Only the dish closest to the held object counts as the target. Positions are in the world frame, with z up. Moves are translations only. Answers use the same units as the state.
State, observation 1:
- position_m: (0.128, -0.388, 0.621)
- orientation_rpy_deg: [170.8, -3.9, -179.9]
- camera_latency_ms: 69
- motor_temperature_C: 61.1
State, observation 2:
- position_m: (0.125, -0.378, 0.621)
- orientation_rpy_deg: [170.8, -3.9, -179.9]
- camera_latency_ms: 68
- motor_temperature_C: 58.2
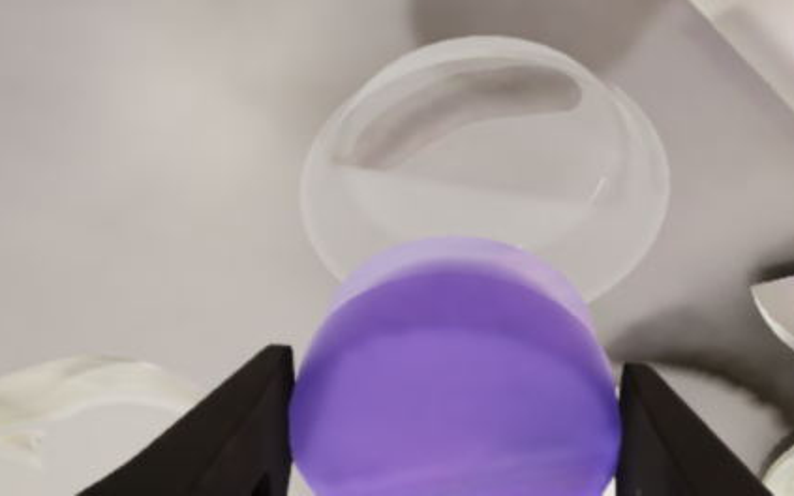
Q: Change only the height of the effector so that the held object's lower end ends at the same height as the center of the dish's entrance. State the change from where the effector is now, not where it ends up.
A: (0.000, 0.000, -0.030)
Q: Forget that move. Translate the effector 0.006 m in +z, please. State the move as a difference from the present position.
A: (0.000, 0.000, 0.006)
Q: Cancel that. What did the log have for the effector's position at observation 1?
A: (0.128, -0.388, 0.621)
